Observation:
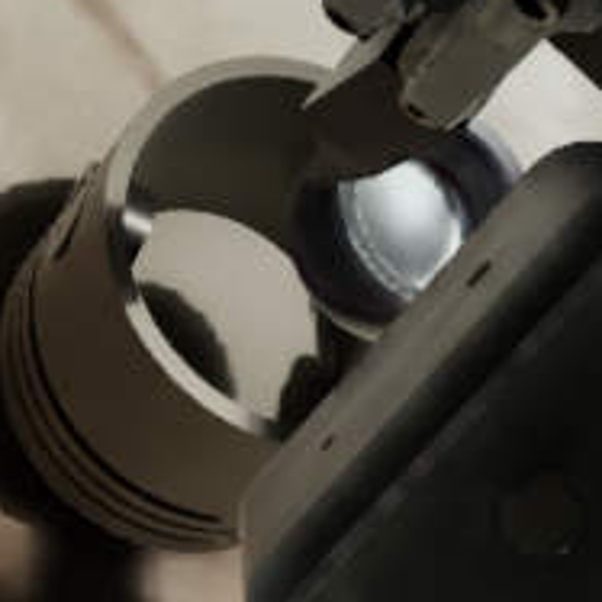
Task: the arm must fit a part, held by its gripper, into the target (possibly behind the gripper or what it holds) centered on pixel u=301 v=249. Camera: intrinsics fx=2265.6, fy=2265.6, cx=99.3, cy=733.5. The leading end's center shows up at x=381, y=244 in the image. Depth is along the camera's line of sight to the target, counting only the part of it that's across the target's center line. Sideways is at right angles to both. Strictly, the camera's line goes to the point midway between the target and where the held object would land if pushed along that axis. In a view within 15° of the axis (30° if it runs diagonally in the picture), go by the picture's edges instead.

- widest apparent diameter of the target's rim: 382 px
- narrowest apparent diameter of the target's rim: 315 px
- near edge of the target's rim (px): x=182, y=362
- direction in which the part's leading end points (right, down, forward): [-0.38, 0.16, 0.91]
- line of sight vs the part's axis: 36 degrees
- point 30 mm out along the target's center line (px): x=398, y=154
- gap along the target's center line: 18.0 mm
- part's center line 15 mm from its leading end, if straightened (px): x=433, y=195
